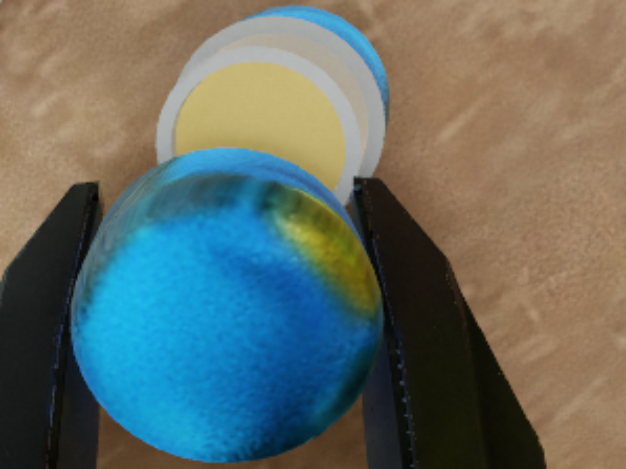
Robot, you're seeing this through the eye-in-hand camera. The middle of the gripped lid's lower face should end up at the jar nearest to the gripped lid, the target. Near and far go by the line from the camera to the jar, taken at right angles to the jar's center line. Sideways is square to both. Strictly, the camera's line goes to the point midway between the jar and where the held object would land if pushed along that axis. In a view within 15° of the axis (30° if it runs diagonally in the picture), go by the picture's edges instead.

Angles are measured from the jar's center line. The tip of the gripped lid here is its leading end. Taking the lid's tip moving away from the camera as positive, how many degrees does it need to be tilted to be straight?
-7°
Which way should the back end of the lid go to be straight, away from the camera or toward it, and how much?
Away from the camera, 7 degrees.
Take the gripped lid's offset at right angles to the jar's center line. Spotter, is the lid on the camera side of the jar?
No
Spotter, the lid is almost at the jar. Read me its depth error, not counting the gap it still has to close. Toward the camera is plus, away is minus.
-12.6 mm
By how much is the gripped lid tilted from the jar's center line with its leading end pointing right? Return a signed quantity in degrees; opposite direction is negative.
-9
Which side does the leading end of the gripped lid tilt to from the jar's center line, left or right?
Left
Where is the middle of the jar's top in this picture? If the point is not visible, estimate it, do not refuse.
(256, 149)
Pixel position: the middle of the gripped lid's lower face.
(227, 278)
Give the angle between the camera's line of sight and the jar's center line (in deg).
16
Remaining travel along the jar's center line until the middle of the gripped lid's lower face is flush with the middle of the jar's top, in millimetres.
12.2 mm
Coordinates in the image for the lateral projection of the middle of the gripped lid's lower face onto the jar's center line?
(240, 170)
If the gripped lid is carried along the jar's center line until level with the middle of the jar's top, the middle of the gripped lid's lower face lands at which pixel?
(244, 248)
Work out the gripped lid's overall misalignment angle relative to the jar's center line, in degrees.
11
